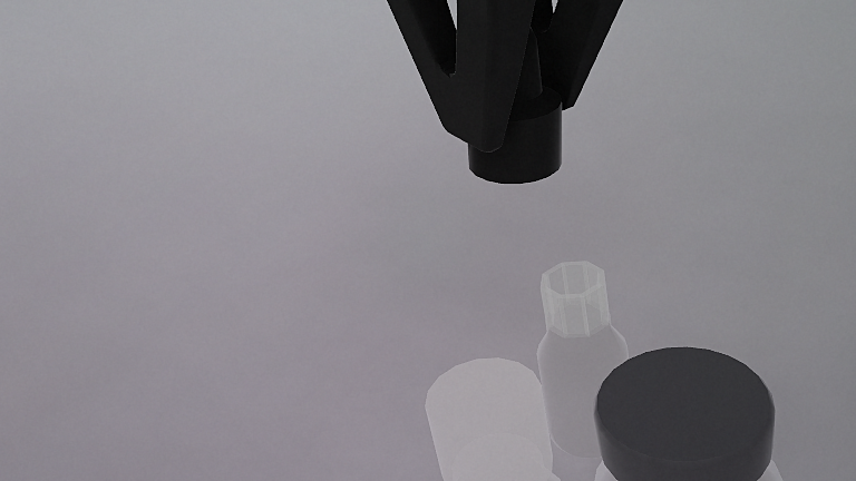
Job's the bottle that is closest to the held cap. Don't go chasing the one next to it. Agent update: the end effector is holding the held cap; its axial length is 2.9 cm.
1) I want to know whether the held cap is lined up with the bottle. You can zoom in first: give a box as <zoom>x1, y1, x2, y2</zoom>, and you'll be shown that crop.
<zoom>360, 30, 650, 320</zoom>
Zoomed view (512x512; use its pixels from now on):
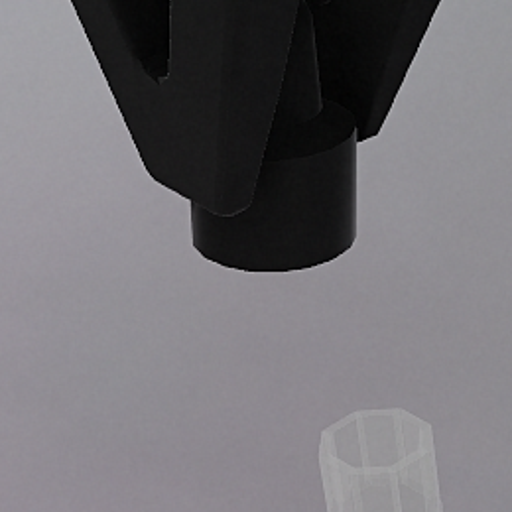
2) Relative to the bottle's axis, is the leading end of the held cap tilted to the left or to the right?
Left
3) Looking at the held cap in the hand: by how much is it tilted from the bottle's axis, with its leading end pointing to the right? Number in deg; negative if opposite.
-5.7
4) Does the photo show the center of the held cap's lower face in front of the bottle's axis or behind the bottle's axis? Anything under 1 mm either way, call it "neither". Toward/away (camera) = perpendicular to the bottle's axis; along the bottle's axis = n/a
neither
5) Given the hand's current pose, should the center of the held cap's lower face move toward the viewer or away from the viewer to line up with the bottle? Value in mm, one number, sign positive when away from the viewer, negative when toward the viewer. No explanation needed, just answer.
-0.6
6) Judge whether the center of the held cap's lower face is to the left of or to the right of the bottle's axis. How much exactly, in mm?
8.1 mm left
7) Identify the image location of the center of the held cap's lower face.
[273, 234]
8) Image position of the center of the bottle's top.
[374, 440]
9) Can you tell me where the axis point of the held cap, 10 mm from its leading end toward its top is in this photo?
[270, 152]
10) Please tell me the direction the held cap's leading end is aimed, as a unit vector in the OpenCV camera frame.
[0.08, 0.85, 0.52]
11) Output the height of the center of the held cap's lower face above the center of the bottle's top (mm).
29.0
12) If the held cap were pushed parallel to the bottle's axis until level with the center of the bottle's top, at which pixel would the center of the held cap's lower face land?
[306, 446]
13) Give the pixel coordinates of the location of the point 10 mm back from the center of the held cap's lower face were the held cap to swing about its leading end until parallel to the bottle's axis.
[261, 153]
